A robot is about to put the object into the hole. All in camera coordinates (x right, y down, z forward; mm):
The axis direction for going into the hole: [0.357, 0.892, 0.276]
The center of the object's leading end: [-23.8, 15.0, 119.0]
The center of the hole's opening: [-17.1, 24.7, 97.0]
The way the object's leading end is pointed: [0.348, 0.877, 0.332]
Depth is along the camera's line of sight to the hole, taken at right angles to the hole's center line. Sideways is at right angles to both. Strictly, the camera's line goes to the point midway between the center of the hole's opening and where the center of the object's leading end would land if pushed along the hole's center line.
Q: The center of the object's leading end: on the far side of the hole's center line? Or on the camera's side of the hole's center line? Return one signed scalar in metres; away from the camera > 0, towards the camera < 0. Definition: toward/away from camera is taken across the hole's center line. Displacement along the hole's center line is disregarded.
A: 0.0242
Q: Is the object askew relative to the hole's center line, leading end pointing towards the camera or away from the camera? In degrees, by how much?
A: away, 3°
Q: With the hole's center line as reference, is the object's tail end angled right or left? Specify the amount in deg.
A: left, 1°
